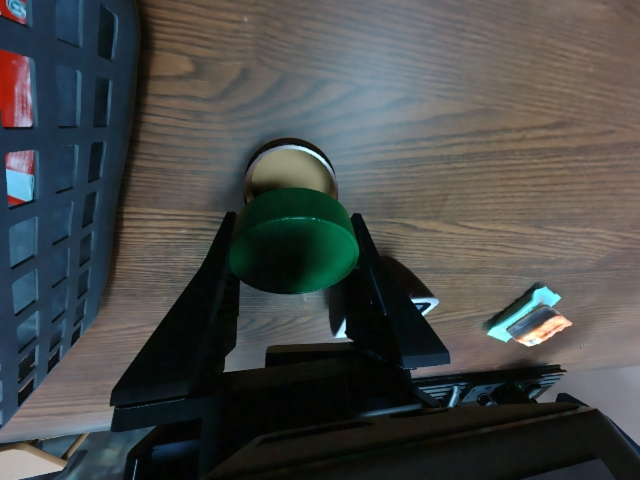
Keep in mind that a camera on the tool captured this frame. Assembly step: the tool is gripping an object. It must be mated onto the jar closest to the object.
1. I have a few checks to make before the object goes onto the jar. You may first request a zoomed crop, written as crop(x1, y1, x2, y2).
crop(130, 70, 390, 330)
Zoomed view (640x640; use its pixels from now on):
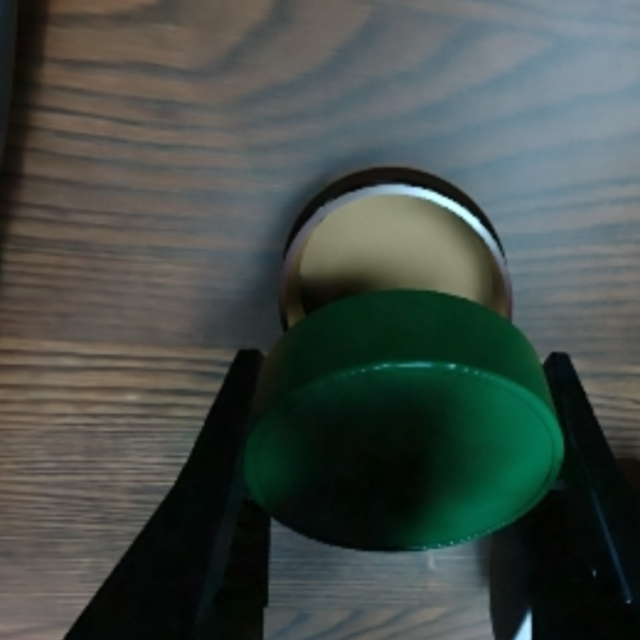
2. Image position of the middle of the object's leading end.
(407, 410)
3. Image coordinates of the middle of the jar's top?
(399, 313)
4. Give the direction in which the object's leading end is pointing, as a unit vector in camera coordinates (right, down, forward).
[-0.12, -0.74, 0.66]
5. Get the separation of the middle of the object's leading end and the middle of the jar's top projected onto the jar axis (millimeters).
17.9 mm
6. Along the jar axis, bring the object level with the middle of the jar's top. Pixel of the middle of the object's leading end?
(405, 380)
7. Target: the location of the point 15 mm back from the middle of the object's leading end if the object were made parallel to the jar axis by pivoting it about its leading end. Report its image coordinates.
(409, 441)
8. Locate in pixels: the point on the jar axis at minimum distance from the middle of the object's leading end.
(401, 335)
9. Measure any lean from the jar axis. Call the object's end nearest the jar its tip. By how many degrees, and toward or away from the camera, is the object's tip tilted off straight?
20 degrees, toward the camera.
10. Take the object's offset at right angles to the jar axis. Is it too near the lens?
No
